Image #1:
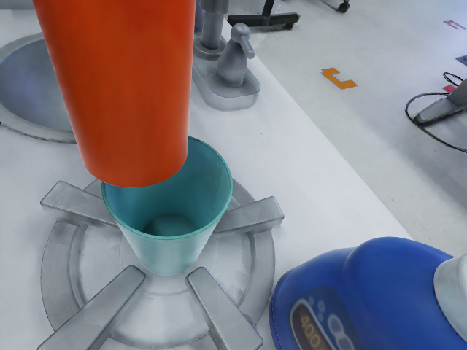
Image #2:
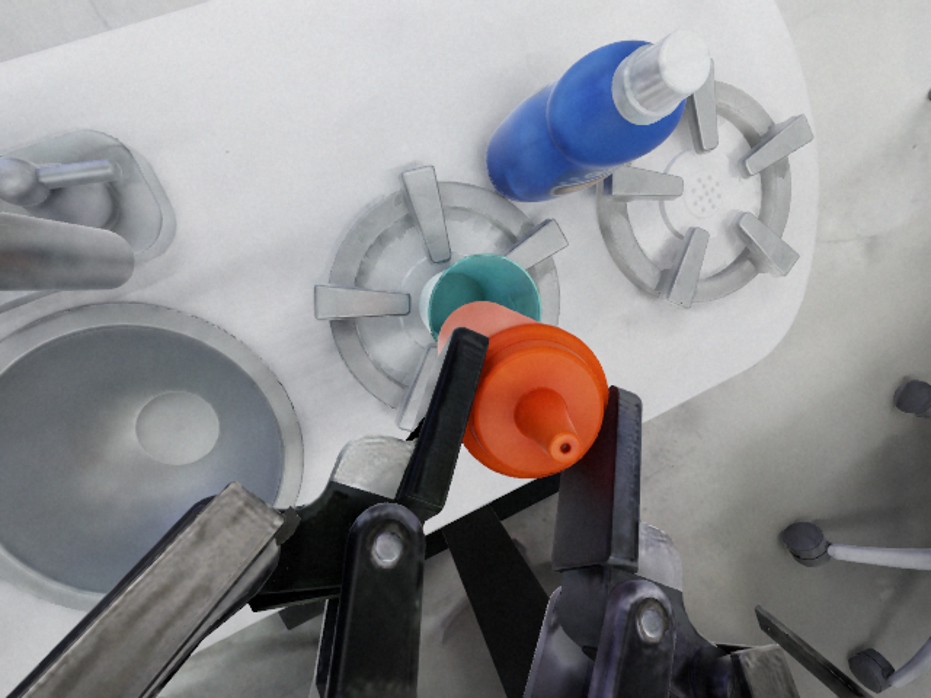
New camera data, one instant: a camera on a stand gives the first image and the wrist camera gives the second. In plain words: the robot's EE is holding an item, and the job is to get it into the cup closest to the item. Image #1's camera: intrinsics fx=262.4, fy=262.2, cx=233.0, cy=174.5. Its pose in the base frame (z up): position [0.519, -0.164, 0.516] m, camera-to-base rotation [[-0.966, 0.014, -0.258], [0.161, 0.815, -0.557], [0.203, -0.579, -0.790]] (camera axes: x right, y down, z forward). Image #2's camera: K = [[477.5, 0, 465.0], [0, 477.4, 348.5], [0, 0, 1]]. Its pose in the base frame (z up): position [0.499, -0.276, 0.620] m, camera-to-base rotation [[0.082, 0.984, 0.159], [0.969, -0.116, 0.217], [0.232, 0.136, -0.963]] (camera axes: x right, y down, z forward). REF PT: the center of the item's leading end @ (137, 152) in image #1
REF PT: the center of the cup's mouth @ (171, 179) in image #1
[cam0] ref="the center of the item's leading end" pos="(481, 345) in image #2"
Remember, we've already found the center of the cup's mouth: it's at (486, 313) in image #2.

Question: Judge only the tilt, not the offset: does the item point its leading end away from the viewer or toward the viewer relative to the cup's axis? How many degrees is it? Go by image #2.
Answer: Away, 7.1°
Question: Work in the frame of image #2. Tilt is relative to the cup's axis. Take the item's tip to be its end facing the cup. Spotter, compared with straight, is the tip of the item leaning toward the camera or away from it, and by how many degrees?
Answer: Away from the camera, 7.1°
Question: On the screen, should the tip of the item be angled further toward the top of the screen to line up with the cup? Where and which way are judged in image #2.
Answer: No
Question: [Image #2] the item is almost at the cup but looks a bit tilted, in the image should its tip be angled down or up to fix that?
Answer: its tip should be angled down.
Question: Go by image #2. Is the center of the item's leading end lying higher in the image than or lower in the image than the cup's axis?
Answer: Lower
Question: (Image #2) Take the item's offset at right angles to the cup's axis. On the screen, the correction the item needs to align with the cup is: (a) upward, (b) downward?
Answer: (a) upward
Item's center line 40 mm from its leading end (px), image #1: (123, 32)
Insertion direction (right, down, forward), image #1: [-0.20, 0.58, 0.79]
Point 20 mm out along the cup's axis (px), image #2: (501, 316)
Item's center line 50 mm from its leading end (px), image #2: (503, 371)
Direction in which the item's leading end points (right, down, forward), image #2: [-0.10, -0.16, 0.98]
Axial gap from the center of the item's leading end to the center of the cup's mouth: 9 mm
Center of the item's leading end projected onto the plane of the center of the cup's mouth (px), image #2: (475, 342)
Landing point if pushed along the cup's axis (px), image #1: (139, 167)
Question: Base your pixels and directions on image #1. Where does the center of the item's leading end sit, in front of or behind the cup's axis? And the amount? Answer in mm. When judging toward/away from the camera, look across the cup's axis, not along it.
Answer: Behind, 6 mm
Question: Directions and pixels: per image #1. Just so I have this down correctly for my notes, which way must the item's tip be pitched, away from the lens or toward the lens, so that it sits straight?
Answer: Away
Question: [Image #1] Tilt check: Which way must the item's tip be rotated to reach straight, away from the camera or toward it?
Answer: The tip must be rotated 8.0° away from the camera.
